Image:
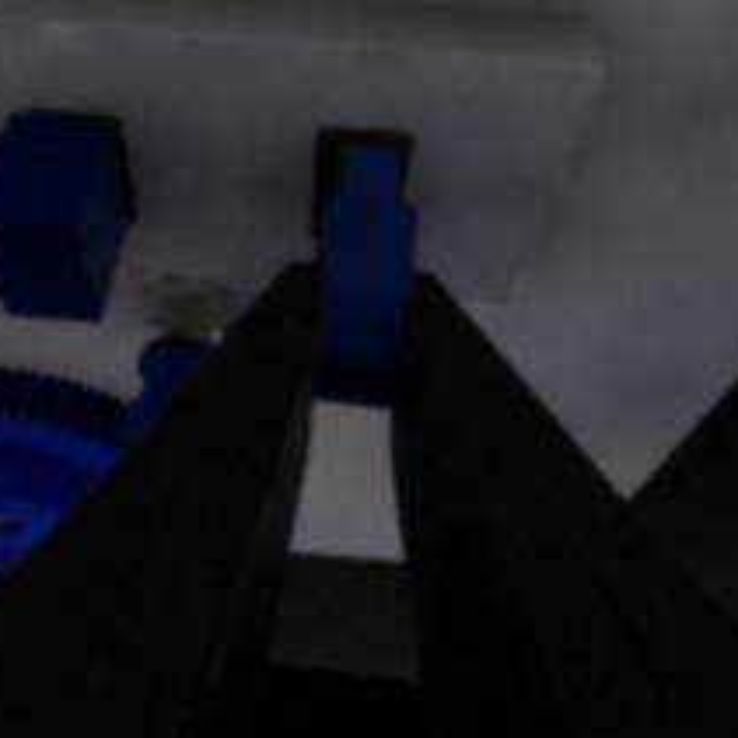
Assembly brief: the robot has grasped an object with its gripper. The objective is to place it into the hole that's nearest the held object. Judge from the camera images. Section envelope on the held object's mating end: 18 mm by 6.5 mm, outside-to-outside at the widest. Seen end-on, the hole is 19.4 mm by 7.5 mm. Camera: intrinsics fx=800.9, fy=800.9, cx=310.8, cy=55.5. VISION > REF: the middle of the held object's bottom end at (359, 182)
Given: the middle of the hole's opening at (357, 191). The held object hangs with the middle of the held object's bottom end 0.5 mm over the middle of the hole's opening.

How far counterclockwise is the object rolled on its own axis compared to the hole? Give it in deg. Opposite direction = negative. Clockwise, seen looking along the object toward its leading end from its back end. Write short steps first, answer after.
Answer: Across its leading end, its midline runs from (334, 178) to (383, 185)
Matched to the hole, that would run from (334, 180) to (384, 184)
So it's rolled about 5° clockwise
Final answer: -5
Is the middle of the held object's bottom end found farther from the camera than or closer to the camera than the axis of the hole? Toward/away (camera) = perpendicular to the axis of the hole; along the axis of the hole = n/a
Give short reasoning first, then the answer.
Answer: Leading end at (359, 182), hole at (357, 191)
Gap along the axis ≈ 0.5 mm
Pushed straight in, it lands at (359, 179)
Its miss has a component of 12.3 px closer to the camera
Scale that way ≈ 4.84 px/mm
Offset = 12.3 / 4.84 = 2.5 mm
Final answer: closer
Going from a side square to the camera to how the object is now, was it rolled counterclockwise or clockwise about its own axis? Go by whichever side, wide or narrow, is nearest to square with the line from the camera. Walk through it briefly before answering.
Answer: Across its leading end, its midline runs from (334, 178) to (383, 185)
Square to the camera, that would run from (334, 181) to (384, 183)
So it's rolled about 9° clockwise
Final answer: clockwise
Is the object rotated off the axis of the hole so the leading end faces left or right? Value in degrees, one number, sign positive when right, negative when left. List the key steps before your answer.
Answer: Leading end at (359, 182)
20 mm back along its center line: (354, 329)
If it were straight, that would be at (355, 328)
The difference has a component of 1.6 px left
At about 9.21 px/mm, that's 1.6 / 9.21 = 0.2 mm
Its back end leans asin(0.2 / 20) = 1° that way, so its leading end points right
Final answer: 1
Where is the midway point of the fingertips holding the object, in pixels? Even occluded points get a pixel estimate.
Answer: (366, 288)
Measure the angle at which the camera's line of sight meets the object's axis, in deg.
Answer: 53 deg
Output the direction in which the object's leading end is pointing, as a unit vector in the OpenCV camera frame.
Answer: [0.07, -0.69, 0.72]
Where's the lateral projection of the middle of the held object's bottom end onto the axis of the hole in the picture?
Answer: (357, 194)
